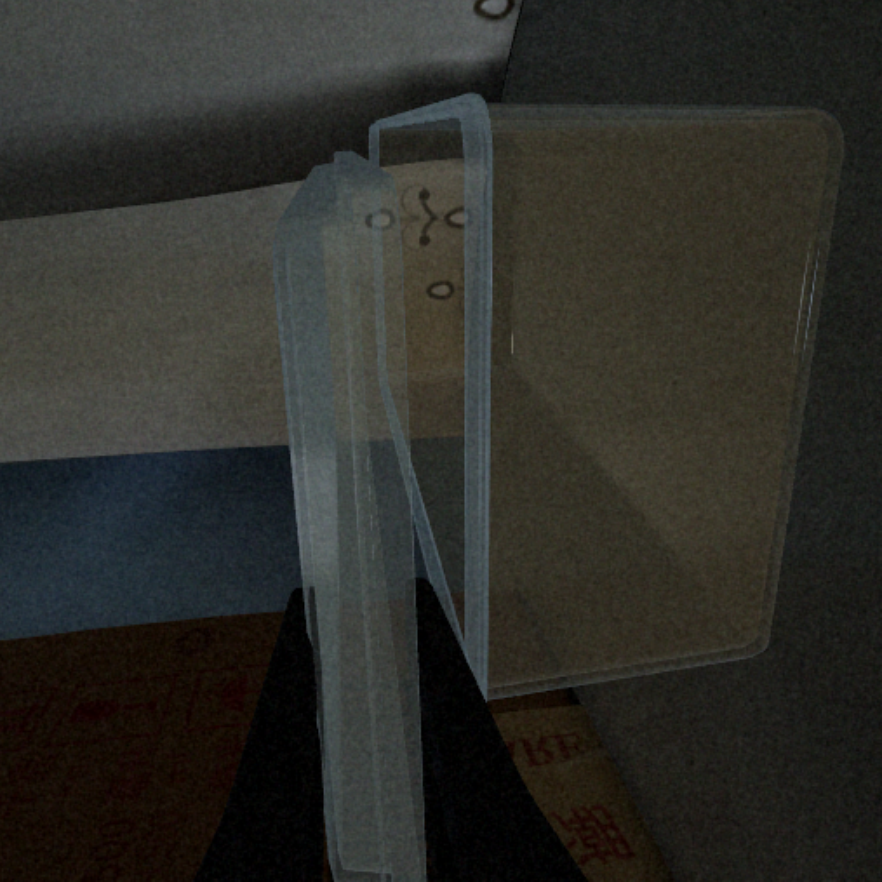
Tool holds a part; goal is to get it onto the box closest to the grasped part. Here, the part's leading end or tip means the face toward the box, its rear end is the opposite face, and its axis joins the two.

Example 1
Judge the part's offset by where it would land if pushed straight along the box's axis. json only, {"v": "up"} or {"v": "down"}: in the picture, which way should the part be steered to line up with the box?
{"v": "up"}
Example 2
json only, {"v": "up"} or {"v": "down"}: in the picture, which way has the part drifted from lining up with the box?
{"v": "down"}
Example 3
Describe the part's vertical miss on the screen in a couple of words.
Too far down
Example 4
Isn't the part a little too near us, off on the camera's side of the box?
Yes
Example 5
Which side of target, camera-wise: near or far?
Near.
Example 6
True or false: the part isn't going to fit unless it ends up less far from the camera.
False
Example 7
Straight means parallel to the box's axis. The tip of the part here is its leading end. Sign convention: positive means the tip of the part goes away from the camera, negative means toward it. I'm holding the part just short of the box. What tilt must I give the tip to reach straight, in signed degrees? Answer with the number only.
2
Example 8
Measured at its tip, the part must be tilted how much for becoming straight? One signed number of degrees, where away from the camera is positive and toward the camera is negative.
+2°
